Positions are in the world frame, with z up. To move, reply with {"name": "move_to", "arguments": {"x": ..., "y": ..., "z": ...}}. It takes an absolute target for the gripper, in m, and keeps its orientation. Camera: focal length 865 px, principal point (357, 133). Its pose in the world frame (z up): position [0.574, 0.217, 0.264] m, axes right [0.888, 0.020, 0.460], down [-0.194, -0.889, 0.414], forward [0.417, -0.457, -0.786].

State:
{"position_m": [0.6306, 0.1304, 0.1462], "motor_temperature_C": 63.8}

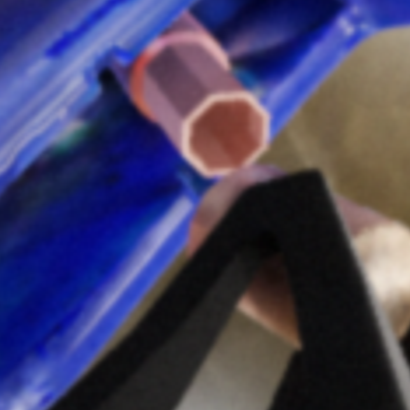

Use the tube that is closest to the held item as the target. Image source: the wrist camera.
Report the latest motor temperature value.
63.8 C
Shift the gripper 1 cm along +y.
{"name": "move_to", "arguments": {"x": 0.6306, "y": 0.1404, "z": 0.1462}}
